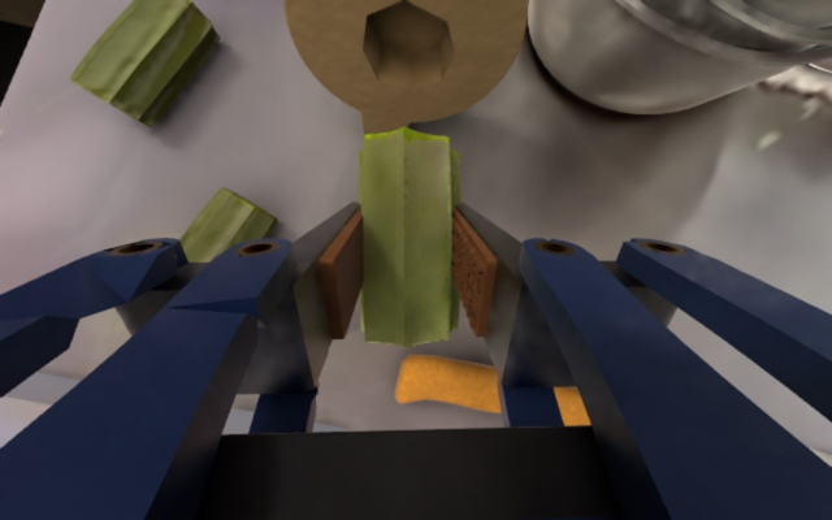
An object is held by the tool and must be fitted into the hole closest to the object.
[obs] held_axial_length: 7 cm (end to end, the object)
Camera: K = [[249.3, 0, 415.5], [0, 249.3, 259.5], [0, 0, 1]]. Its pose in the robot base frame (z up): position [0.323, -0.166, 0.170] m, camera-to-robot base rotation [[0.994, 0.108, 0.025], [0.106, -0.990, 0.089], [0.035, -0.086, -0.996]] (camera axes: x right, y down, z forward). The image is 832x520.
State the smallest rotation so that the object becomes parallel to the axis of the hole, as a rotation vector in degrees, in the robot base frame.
[-6, -1, -1]
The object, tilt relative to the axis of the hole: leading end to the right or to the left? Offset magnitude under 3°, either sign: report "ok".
ok
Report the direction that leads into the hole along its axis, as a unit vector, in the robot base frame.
[-0.09, 1.00, 0.00]
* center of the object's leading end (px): (407, 150)
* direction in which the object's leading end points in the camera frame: [0.00, -1.00, -0.02]
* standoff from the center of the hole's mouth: 51.9 mm
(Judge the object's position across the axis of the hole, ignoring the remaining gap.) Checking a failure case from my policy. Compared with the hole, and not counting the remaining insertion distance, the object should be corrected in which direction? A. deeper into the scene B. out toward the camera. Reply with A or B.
A
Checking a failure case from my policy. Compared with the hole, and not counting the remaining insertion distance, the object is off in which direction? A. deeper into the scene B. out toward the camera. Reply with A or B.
B
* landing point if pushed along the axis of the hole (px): (409, 27)
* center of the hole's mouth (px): (407, 53)
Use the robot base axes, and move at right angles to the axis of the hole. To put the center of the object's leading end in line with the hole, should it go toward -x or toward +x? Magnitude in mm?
0.7 mm -x
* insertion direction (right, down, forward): [0.01, -1.00, 0.09]
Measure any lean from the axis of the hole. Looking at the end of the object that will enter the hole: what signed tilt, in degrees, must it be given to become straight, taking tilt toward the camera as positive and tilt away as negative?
-6°
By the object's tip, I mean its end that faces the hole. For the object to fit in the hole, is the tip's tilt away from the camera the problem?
No
